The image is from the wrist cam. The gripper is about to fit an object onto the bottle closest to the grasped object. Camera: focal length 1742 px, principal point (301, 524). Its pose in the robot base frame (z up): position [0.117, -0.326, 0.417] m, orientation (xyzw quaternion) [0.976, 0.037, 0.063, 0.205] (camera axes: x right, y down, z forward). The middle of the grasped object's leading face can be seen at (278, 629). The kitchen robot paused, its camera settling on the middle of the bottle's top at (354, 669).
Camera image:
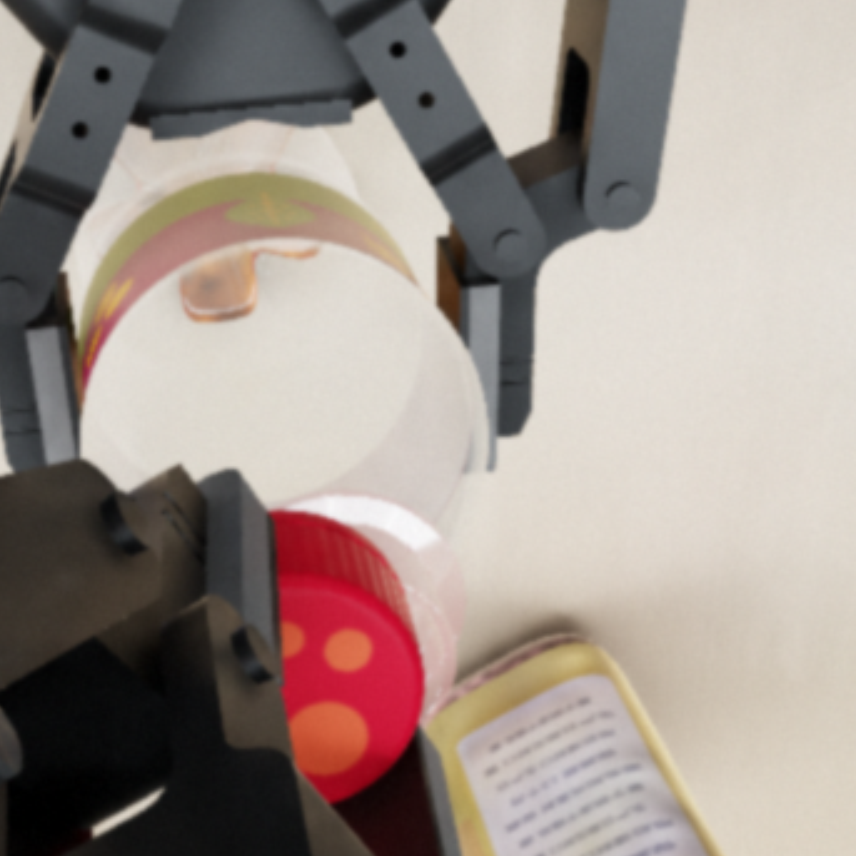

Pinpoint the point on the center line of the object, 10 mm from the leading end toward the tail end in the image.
(285, 672)

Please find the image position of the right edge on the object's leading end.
(406, 599)

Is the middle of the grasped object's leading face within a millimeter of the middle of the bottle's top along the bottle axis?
no

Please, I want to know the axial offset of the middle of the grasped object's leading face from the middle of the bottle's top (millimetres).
7.6

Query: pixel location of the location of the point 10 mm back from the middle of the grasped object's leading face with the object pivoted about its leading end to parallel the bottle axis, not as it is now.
(287, 672)

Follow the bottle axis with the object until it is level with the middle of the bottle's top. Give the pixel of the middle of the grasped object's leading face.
(272, 598)

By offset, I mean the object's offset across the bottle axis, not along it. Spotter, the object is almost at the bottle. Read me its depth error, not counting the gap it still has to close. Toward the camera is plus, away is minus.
+11.7 mm

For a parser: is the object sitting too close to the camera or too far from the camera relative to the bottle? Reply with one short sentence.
It is too close to the camera.

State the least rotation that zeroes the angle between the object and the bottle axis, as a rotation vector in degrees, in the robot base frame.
[0, 2, 0]

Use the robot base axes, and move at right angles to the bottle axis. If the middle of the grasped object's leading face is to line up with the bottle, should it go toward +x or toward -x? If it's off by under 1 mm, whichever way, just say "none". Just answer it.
+x

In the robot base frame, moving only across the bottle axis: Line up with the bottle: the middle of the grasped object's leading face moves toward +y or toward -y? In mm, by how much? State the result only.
8.8 mm -y

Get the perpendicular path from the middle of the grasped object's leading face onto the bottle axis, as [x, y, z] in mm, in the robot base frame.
[10.7, -8.8, 0.0]

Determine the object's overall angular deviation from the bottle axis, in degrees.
2

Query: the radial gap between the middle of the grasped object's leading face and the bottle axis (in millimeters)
13.9
